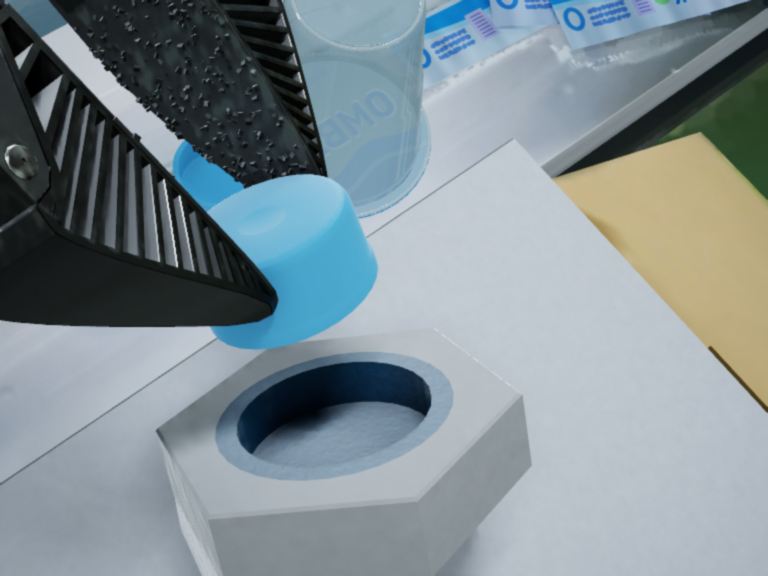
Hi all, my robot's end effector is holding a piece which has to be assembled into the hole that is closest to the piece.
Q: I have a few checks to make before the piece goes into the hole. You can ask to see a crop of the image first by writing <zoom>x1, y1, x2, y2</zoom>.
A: <zoom>120, 120, 520, 520</zoom>
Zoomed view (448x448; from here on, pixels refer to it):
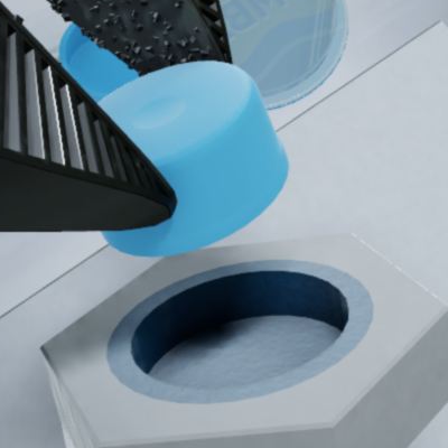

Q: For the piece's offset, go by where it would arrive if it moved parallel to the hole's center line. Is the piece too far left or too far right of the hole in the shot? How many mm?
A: Left, 3 mm

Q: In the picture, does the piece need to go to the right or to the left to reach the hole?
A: It needs to go to the right.

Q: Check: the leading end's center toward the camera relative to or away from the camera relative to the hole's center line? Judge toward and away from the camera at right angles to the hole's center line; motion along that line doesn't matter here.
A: Away

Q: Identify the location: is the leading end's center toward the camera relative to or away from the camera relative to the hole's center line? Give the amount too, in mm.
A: Away, 1 mm

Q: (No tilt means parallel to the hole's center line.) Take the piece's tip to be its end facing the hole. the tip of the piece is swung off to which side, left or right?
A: right

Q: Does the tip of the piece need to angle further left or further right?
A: Further left

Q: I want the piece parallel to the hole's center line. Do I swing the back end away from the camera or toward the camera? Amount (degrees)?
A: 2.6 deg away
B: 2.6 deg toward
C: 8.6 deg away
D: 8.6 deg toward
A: C

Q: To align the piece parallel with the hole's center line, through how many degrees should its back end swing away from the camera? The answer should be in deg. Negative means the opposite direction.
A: 8.6

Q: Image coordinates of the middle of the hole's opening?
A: [239, 325]

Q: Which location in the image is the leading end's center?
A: [193, 191]

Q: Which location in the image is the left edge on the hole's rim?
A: [130, 349]

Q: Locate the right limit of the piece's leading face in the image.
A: [287, 156]

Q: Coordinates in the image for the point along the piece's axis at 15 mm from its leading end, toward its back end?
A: [161, 118]

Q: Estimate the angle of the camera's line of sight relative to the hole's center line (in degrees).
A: 60.4 deg

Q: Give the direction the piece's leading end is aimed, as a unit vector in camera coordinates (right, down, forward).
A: [0.30, 0.78, 0.54]

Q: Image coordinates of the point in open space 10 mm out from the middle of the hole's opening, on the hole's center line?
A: [229, 275]

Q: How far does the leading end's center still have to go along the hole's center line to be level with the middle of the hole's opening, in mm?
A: 26 mm

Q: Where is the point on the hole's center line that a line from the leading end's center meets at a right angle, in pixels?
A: [210, 190]

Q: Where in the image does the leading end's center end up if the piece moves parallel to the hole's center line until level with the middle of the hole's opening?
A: [223, 325]
